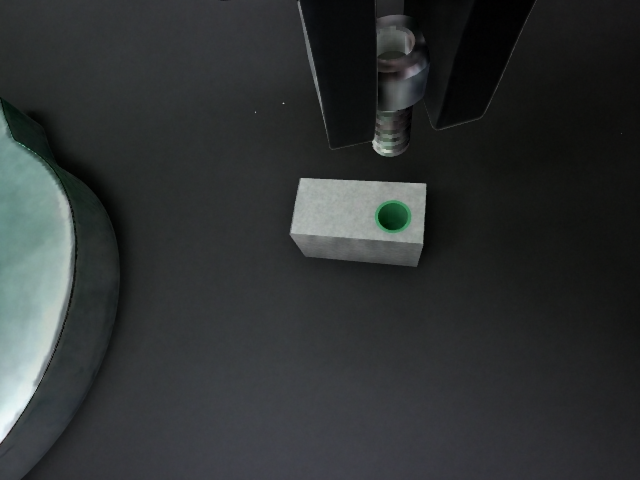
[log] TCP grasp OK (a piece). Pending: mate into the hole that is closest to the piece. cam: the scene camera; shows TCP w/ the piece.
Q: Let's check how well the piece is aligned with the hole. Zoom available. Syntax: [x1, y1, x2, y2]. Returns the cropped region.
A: [200, 0, 520, 320]
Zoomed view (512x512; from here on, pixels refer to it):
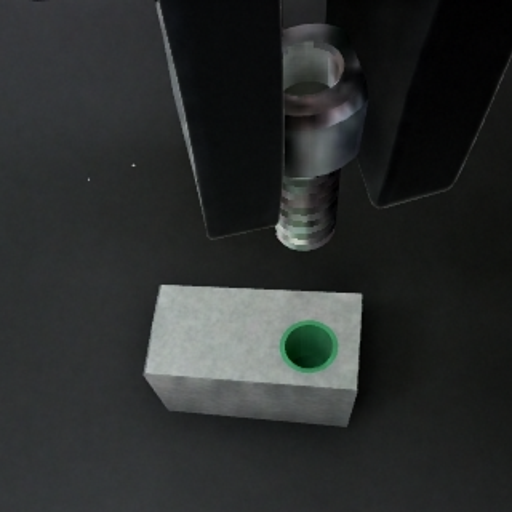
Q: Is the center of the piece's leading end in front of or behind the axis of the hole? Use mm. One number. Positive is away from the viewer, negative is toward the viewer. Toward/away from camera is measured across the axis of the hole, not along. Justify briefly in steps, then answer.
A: Lower end at [305, 224], hole at [308, 346]
Gap along the axis ≈ 31.2 mm
Pushed straight in, it lands at [303, 327]
Its miss has a component of 19.2 px away from the viewer
Scale that way ≈ 5.05 px/mm
Offset = 19.2 / 5.05 = 3.8 mm
Final answer: 3.8
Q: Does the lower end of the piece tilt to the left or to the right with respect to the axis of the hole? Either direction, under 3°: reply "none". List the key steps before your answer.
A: Lower end at [305, 224]
20 mm back along its center line: [306, 104]
If it were straight, that would be at [307, 104]
The difference has a component of 1.3 px to the left
At about 10.31 px/mm, that's 1.3 / 10.31 = 0.1 mm
Its rear end leans asin(0.1 / 20) = 0° that way
Final answer: none
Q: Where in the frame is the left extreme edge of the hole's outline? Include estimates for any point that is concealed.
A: [284, 345]
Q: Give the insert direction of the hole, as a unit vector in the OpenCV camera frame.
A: [0.17, 0.34, 0.93]
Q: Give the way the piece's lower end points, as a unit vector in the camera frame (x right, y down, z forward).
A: [0.18, 0.34, 0.92]
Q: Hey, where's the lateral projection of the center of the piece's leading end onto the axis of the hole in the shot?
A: [312, 249]
